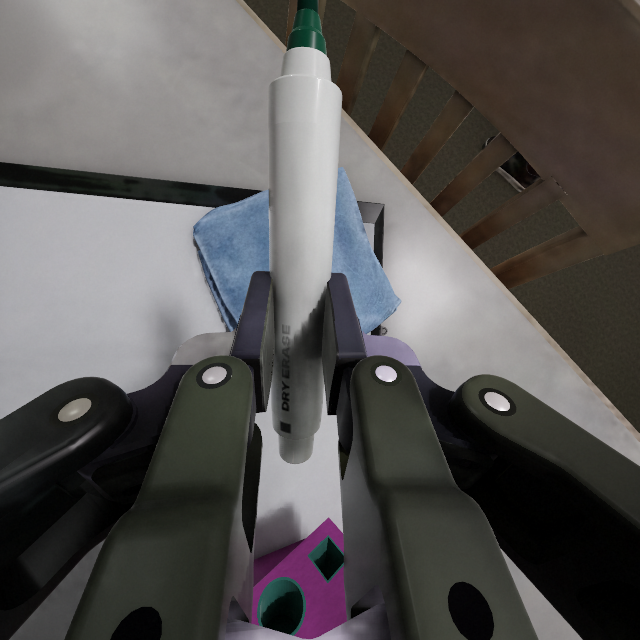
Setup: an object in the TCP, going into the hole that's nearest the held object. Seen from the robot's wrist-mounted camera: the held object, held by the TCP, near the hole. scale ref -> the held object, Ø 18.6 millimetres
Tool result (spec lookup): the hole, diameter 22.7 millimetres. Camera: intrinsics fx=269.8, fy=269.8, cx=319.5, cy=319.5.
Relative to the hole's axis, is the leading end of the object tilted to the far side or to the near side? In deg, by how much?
1 deg to the near side
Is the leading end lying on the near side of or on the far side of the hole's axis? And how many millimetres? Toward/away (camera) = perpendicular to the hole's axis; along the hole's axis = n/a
1 mm to the near side
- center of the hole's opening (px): (281, 606)
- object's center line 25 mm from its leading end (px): (297, 396)
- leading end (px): (295, 451)
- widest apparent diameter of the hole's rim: 59 px
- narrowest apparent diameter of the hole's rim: 43 px
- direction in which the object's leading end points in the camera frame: [-0.05, 0.94, 0.33]
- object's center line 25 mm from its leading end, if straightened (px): (298, 397)
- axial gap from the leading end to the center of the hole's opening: 108 mm
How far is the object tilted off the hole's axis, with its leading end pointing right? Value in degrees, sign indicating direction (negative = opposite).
1
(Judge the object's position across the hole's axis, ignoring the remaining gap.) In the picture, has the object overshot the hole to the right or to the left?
It has overshot to the right.
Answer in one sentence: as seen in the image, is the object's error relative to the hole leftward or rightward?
Its error is rightward.
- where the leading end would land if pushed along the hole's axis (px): (286, 607)
